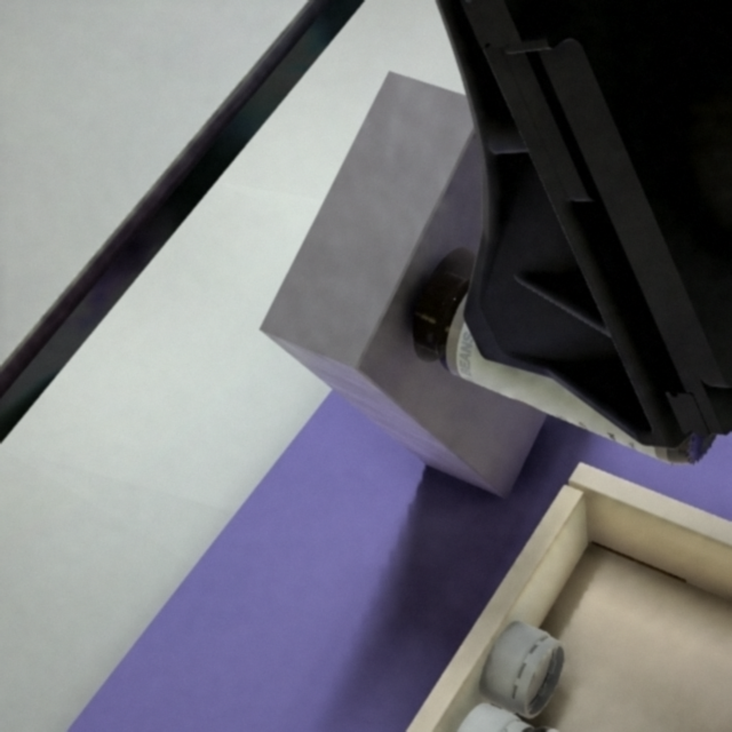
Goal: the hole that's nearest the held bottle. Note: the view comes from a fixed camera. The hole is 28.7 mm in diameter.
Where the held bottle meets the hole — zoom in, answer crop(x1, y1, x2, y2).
crop(300, 190, 530, 420)
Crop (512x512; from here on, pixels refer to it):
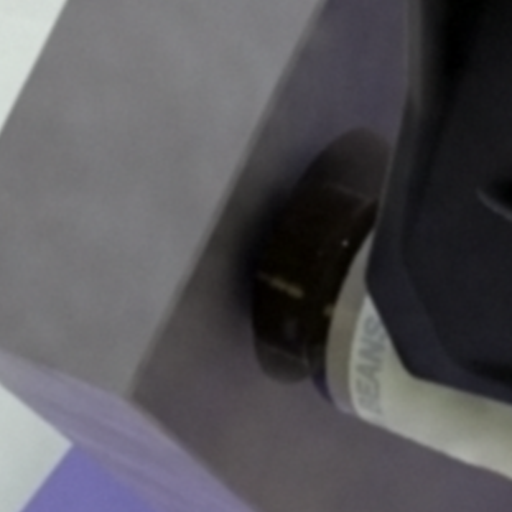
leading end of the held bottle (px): (300, 265)
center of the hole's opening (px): (326, 256)
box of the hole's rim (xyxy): [252, 127, 397, 384]
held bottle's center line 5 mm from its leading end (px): (340, 282)
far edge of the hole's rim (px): (379, 277)
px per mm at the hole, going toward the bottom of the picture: 9.5
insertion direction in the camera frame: [-0.83, -0.34, 0.45]
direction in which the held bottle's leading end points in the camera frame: [-0.82, -0.35, 0.45]
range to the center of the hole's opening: 44.3 cm

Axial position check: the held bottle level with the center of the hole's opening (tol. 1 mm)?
no
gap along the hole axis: 2.9 mm
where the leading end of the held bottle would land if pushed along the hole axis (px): (276, 256)
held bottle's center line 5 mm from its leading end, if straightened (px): (341, 281)

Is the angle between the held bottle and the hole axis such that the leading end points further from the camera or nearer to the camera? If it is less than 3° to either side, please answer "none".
none

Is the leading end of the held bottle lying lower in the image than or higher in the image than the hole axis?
lower

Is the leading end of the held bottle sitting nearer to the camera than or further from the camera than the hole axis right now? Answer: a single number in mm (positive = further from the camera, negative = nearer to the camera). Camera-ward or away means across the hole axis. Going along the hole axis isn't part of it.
-11.4

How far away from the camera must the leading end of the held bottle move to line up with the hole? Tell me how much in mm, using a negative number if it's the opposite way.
11.4
